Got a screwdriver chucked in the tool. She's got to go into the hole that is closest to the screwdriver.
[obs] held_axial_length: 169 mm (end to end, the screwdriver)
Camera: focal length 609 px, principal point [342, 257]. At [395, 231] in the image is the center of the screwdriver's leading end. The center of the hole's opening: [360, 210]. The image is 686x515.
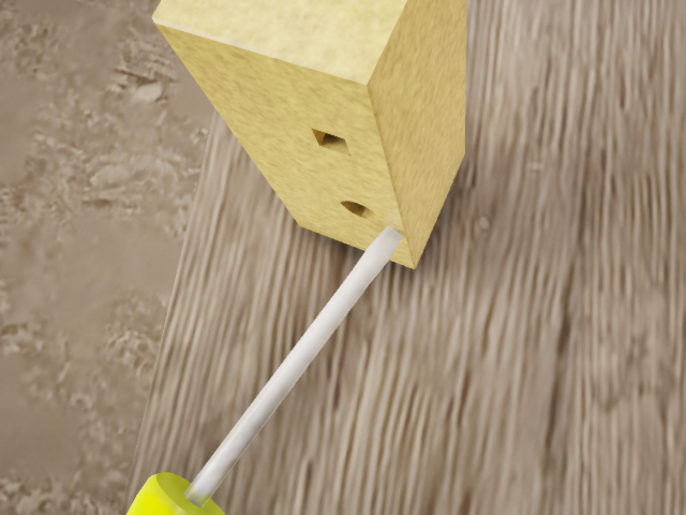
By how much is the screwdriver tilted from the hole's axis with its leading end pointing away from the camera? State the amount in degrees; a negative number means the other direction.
-1
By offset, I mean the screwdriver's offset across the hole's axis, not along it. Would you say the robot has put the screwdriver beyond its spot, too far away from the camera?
Yes
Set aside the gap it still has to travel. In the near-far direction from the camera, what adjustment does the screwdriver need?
Move it nearer the camera.
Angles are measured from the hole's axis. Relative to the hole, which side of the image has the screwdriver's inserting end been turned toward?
Right
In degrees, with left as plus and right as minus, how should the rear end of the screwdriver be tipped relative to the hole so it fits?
-13°
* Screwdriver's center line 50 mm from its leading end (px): [266, 402]
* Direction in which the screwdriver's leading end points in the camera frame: [0.60, -0.78, 0.17]
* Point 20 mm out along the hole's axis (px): [325, 286]
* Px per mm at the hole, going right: 4.2
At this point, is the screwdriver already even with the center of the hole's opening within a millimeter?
Yes
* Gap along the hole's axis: 1 mm
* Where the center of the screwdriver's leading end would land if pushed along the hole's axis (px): [396, 229]
